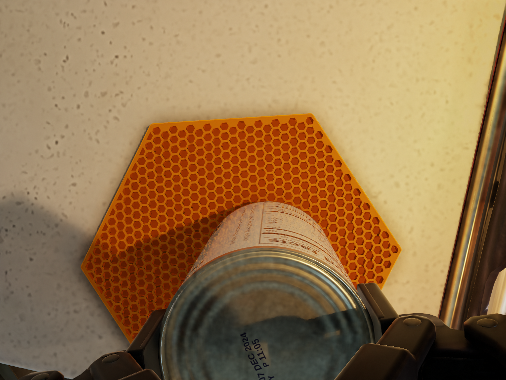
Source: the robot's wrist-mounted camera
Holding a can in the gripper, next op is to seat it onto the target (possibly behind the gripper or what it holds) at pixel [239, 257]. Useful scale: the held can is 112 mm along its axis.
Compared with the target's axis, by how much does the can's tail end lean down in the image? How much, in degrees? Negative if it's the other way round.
6
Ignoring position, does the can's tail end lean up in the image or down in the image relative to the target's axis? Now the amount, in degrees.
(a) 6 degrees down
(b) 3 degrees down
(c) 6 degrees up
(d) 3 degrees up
a
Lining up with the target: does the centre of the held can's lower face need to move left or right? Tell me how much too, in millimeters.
Left, 17.4 mm
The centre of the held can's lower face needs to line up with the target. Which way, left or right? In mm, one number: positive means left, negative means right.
17.4
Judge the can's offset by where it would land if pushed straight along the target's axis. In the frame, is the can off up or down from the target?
down
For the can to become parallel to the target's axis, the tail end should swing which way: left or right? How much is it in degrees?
Right, 1 degree
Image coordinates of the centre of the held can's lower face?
[268, 263]
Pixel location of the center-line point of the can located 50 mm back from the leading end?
[267, 293]
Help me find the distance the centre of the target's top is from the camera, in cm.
27.6 cm
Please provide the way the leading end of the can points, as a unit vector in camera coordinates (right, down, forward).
[0.04, -0.11, 0.99]
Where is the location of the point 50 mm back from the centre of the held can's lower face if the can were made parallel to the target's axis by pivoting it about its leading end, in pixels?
[269, 282]
